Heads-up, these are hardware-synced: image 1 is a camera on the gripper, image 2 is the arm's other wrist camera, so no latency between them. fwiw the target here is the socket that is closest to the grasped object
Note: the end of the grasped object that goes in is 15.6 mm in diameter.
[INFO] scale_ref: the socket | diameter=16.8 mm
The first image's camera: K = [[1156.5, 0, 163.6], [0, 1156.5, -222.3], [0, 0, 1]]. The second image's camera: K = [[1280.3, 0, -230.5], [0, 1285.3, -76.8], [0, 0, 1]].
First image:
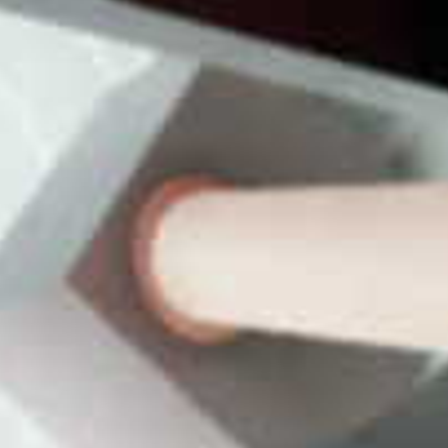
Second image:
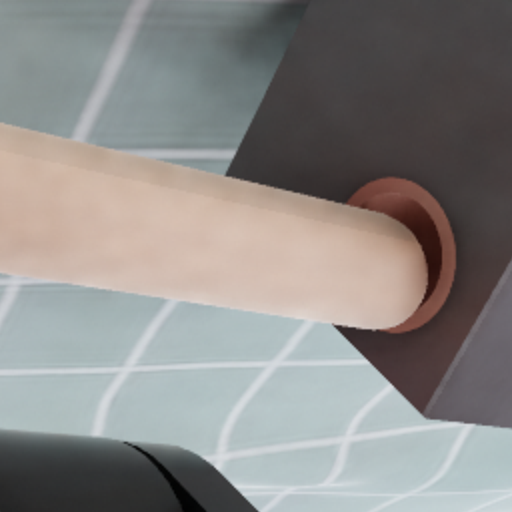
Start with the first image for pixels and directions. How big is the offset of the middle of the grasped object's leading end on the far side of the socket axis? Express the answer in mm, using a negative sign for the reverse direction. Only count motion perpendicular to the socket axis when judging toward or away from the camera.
-3
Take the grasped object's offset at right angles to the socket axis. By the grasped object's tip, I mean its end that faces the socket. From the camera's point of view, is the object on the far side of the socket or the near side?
The near side
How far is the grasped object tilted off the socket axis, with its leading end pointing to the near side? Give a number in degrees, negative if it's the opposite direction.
-4
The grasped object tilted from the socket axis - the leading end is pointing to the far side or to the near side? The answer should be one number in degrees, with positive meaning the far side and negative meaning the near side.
4
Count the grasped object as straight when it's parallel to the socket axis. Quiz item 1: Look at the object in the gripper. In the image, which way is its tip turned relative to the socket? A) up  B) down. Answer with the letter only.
A
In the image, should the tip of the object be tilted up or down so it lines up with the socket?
down
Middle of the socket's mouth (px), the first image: (201, 256)
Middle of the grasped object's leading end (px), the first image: (192, 255)
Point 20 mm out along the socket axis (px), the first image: (288, 224)
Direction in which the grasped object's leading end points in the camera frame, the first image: [-0.51, 0.31, 0.80]
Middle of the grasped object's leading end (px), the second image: (382, 272)
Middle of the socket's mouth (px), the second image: (390, 253)
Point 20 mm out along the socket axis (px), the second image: (278, 234)
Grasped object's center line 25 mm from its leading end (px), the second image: (270, 250)
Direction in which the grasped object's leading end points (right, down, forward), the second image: [0.82, 0.25, 0.52]
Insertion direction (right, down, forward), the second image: [0.91, 0.22, 0.34]
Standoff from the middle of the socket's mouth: 2 mm
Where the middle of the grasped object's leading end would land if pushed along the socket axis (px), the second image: (393, 274)
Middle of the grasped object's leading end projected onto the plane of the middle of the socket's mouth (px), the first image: (184, 257)
